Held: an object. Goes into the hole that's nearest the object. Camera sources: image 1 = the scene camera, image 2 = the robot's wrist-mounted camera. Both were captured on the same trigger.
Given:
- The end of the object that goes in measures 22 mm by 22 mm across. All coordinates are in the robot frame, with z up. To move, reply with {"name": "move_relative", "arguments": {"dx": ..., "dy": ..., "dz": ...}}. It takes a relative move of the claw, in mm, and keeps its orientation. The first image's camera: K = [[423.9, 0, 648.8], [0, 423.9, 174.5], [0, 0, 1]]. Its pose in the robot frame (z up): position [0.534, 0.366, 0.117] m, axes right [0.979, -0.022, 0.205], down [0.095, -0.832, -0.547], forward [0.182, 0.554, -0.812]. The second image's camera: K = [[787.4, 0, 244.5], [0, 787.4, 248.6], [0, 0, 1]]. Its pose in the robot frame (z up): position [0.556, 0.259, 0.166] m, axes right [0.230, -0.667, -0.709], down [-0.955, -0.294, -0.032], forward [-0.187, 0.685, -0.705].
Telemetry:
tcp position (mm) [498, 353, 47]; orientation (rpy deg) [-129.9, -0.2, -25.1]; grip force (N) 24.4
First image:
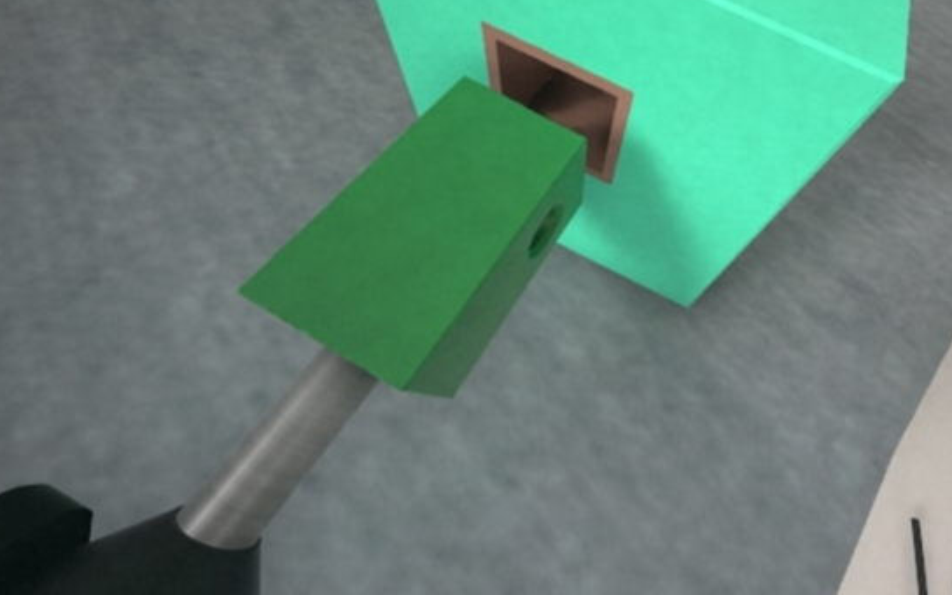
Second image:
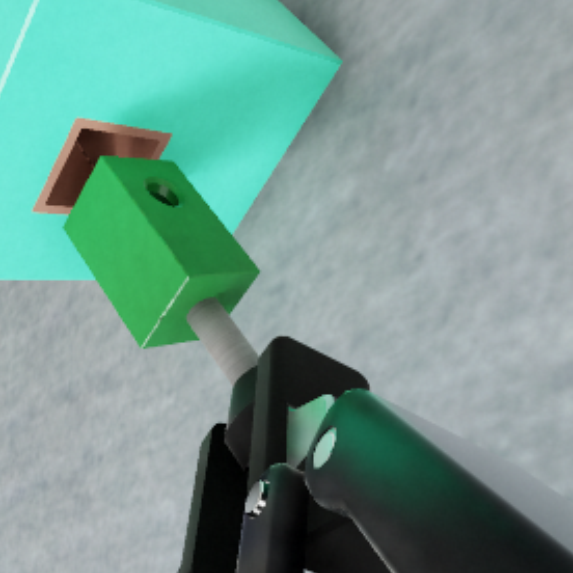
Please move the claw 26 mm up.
{"name": "move_relative", "arguments": {"dx": 0, "dy": 0, "dz": 26}}
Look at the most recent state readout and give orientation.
[-129.9, -0.2, -25.1]
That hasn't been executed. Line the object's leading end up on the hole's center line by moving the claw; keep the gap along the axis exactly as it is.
{"name": "move_relative", "arguments": {"dx": 0, "dy": 0, "dz": 0}}
